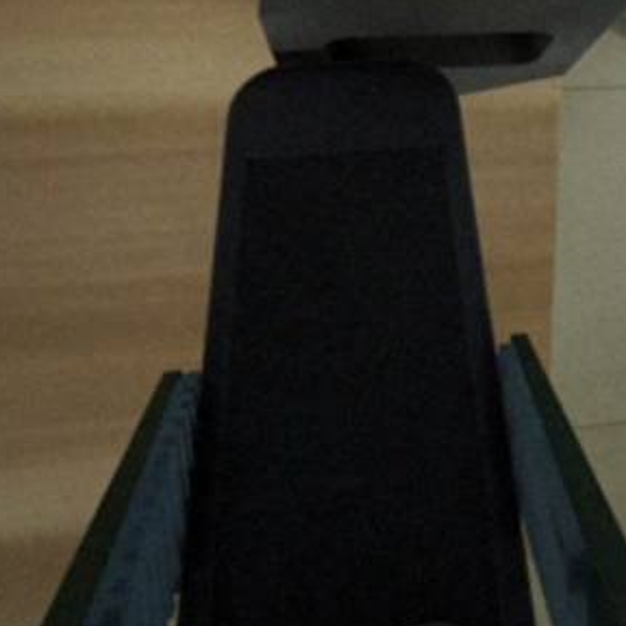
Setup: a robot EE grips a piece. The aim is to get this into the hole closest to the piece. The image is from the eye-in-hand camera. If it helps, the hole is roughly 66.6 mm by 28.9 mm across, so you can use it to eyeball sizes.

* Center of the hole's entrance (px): [438, 52]
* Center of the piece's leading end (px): [345, 75]
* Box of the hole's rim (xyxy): [322, 30, 561, 72]
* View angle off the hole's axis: 70°
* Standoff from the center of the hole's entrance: 5 mm
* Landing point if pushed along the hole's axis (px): [345, 57]

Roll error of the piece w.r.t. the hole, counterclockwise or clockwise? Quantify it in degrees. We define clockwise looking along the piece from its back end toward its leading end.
Counterclockwise, 1°

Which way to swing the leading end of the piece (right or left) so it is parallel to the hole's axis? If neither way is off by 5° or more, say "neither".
neither

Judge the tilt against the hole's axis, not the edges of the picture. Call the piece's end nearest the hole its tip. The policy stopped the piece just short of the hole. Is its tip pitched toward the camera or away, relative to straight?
Its tip is pitched away from the camera.

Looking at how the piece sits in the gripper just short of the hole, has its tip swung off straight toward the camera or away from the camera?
Its tip has swung 13° away from the camera.
